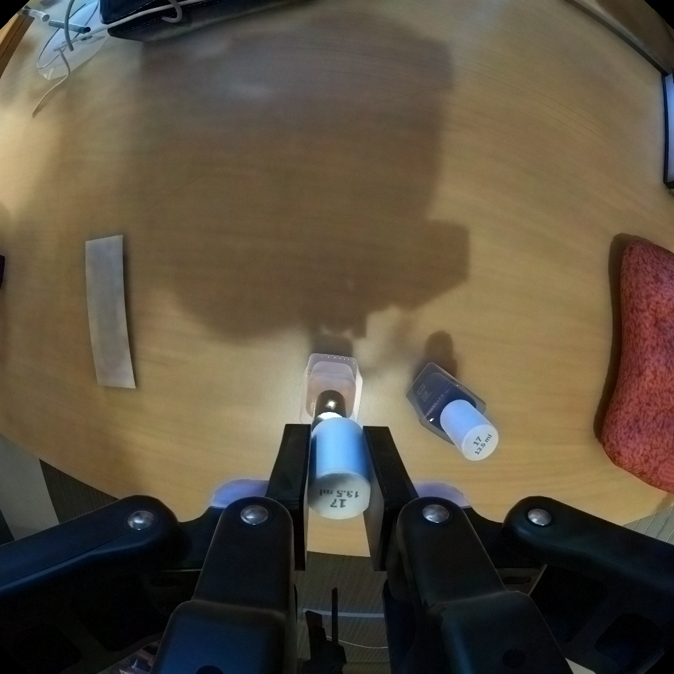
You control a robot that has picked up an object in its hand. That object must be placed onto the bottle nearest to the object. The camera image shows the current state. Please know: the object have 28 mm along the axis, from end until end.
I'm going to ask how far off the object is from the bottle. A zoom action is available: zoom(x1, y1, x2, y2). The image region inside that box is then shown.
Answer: zoom(260, 380, 420, 540)
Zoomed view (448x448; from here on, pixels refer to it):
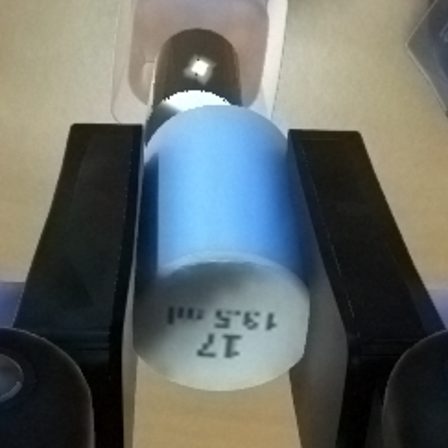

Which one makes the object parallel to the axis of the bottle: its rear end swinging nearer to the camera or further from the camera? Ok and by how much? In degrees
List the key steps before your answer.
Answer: If it were straight, the object would be seen about 28° from end-on
It's seen about 31° from end-on
Its rear end leans 31 - 28 = 3° further from the camera, so its leading end points nearer to the camera
Answer: Nearer, 3°

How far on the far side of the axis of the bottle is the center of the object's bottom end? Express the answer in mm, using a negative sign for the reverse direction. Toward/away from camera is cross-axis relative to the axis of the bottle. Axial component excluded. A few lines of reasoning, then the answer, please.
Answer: Leading end at (218, 170), bottle at (194, 138)
Gap along the axis ≈ 13.6 mm
Pushed straight on, it lands at (217, 120)
Its miss has a component of 17.5 px nearer to the camera
Scale that way ≈ 7.03 px/mm
Offset = 17.5 / 7.03 = 2.5 mm
Answer: -2.5

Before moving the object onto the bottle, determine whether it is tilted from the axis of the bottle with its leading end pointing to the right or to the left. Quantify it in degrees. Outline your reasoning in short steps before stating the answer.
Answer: Leading end at (218, 170)
20 mm back along its center line: (220, 277)
If it were straight, that would be at (220, 268)
The difference has a component of 0.7 px to the right
At about 10.86 px/mm, that's 0.7 / 10.86 = 0.1 mm
Its rear end leans asin(0.1 / 20) = 0° that way
Answer: 0°

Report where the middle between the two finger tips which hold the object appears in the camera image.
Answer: (212, 208)

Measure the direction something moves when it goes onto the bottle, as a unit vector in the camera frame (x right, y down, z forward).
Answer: [-0.01, -0.15, 0.99]

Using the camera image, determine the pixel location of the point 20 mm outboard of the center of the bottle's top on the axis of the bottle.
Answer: (191, 217)

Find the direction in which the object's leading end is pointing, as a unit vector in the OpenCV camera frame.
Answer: [-0.01, -0.21, 0.98]

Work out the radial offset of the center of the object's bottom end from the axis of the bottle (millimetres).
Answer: 3.8 mm
